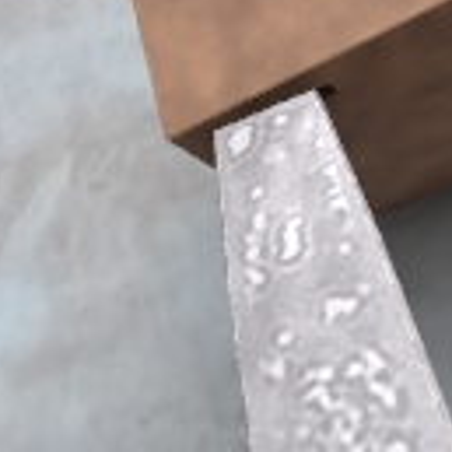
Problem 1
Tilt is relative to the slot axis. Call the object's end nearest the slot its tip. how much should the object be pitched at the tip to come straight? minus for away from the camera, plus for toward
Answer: +20.9°
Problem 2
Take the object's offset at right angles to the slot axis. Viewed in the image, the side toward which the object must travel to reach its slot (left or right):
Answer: Right
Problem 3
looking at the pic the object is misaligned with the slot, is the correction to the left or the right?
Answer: to the right
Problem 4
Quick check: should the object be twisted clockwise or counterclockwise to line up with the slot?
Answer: counterclockwise
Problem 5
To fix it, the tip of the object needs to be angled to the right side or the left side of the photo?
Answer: It needs to be angled to the left side.
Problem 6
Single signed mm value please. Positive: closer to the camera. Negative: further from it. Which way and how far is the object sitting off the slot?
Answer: 7
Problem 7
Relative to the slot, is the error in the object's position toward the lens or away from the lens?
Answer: Toward the lens
